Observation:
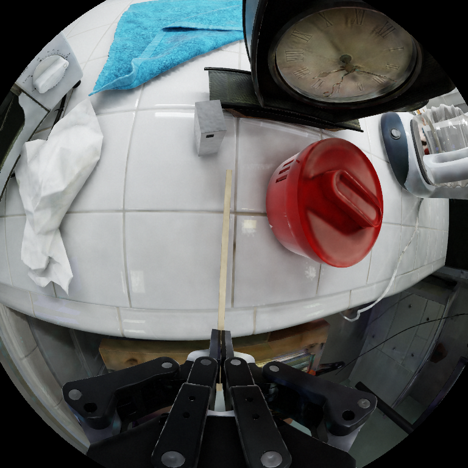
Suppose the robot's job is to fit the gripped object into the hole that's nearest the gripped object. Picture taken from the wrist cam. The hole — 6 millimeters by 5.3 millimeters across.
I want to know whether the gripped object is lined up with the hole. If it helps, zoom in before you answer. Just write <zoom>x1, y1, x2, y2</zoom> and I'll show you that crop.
<zoom>160, 100, 270, 210</zoom>
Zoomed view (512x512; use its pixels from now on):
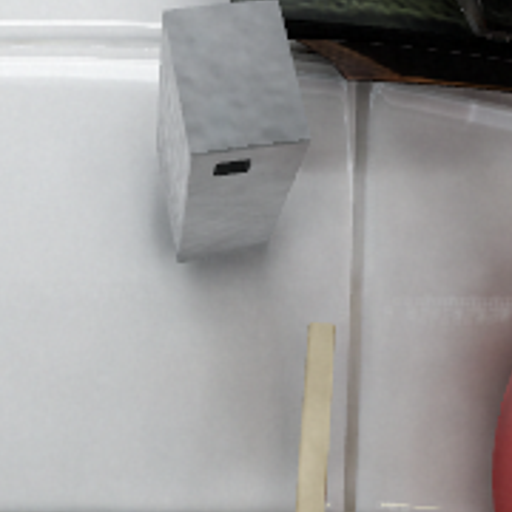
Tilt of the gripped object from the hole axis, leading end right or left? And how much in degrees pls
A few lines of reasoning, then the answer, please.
Leading end at [321, 328]
20 mm back along its center line: [314, 442]
If it were straight, that would be at [347, 445]
The difference has a component of 31.5 px left
At about 6.31 px/mm, that's 31.5 / 6.31 = 5.0 mm
Its tail end leans asin(5.0 / 20) = 14° that way, so its leading end points right
So: right, 14°
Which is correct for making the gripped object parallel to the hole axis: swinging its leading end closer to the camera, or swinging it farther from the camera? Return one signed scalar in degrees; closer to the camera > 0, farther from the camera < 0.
14
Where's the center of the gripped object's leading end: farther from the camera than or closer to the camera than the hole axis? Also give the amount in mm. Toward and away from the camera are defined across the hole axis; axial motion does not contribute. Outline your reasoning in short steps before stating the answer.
Leading end at [321, 328], hole at [232, 167]
Gap along the axis ≈ 28.6 mm
Pushed straight in, it lands at [287, 172]
Its miss has a component of 15.8 px farther from the camera
Scale that way ≈ 2.28 px/mm
Offset = 15.8 / 2.28 = 6.9 mm
So: farther, 6.9 mm
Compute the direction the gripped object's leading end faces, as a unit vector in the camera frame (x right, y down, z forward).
[0.05, -0.99, 0.11]
